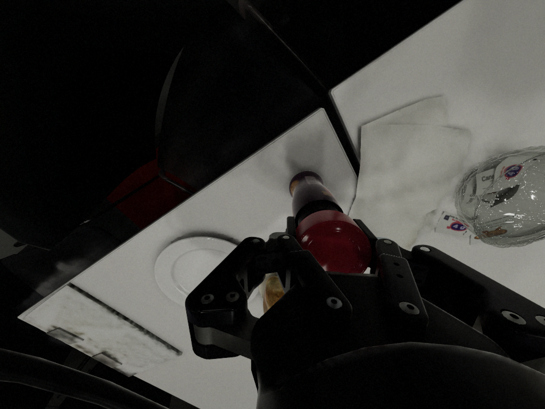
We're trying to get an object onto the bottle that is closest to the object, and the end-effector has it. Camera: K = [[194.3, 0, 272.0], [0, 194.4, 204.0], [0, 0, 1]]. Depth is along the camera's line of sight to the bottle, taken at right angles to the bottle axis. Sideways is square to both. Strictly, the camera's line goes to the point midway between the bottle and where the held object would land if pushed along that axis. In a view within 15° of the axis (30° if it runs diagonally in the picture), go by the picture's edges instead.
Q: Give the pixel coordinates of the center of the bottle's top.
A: [321, 228]
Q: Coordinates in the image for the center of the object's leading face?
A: [326, 240]
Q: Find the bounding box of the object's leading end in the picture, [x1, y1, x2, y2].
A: [293, 209, 360, 268]
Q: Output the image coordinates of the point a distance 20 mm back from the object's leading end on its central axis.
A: [331, 255]
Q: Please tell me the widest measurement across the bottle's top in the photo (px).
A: 46 px
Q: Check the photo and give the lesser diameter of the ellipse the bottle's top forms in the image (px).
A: 37 px
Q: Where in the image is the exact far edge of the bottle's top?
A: [328, 245]
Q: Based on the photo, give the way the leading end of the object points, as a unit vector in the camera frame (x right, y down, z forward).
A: [0.08, -0.30, 0.95]
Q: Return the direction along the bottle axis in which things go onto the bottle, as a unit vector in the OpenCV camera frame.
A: [0.01, -0.45, 0.89]
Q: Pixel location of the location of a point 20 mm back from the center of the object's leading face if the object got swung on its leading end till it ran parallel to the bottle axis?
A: [333, 259]
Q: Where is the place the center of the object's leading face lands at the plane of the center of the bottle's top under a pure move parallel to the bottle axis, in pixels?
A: [317, 218]
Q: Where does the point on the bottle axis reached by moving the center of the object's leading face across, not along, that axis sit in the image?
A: [330, 252]
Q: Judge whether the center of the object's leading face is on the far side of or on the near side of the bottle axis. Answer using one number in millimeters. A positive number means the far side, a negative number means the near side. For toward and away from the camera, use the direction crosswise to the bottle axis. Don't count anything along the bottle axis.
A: -12.1
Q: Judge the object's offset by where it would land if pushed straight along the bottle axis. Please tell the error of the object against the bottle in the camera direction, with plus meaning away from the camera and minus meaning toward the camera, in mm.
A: -12.1 mm
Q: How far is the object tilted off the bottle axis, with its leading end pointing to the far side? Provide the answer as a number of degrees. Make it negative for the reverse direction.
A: +10
